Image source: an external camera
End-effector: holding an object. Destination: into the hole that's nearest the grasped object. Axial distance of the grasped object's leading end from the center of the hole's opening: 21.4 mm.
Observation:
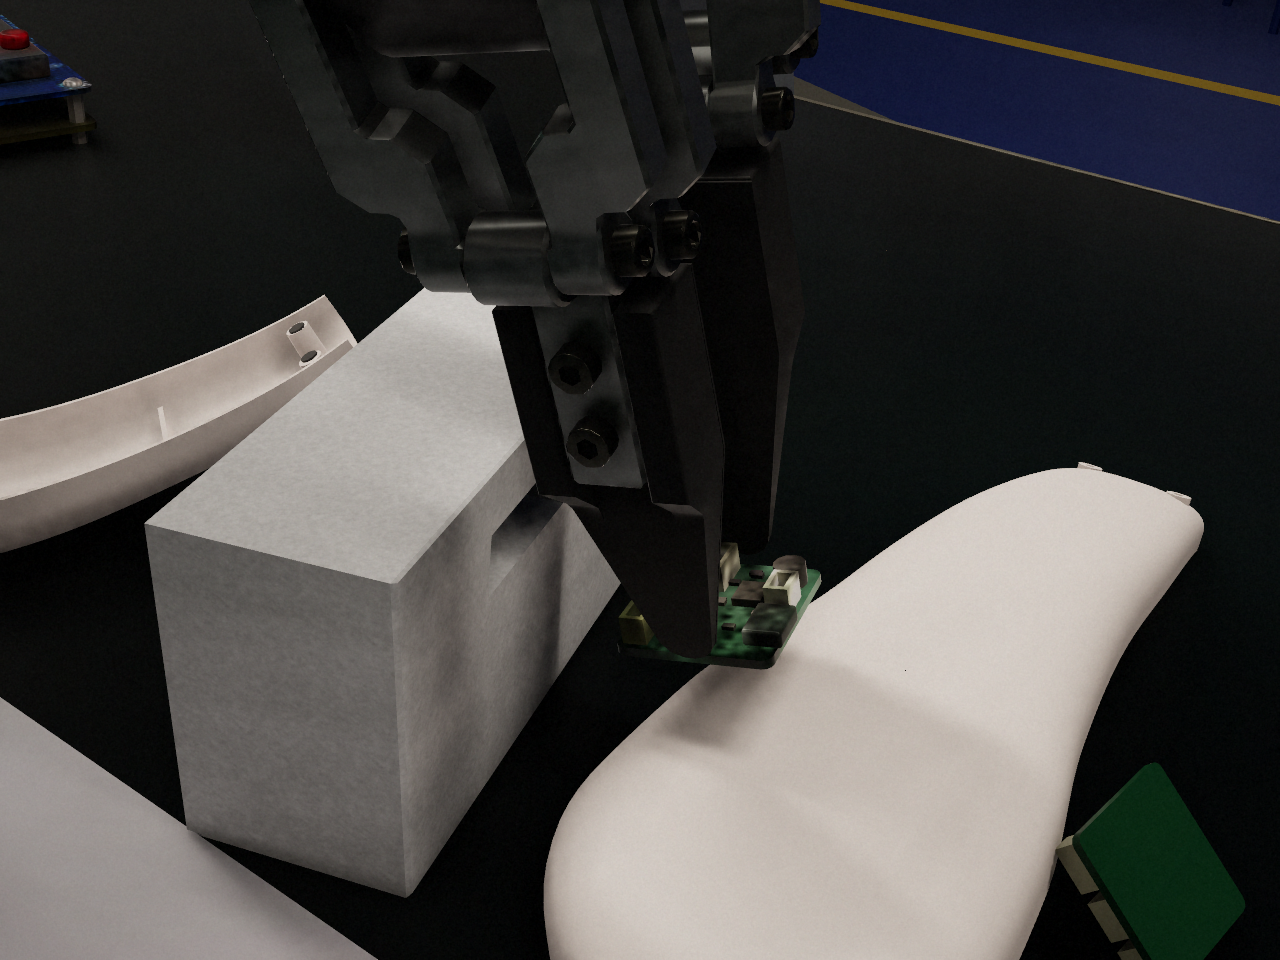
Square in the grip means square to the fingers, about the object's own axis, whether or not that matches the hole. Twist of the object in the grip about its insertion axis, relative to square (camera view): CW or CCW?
CW
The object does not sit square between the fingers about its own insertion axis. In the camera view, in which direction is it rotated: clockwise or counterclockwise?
Clockwise
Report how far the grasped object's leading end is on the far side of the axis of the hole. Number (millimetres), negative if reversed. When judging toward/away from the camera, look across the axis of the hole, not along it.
-3.8
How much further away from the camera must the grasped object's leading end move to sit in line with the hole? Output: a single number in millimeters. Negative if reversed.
3.8
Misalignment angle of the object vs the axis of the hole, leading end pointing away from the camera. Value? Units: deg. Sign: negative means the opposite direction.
8.7
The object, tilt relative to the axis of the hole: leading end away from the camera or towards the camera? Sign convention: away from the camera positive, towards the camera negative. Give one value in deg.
8.7
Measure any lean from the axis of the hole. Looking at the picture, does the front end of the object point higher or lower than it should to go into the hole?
lower
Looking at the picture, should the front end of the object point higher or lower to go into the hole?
higher
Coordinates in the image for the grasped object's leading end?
[645, 592]
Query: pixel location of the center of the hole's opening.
[527, 520]
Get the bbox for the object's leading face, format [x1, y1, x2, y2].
[612, 538, 677, 650]
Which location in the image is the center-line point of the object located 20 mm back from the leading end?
[775, 603]
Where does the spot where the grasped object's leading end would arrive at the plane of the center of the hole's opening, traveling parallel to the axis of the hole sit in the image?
[509, 560]
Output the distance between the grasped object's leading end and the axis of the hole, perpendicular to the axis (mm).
7.5 mm
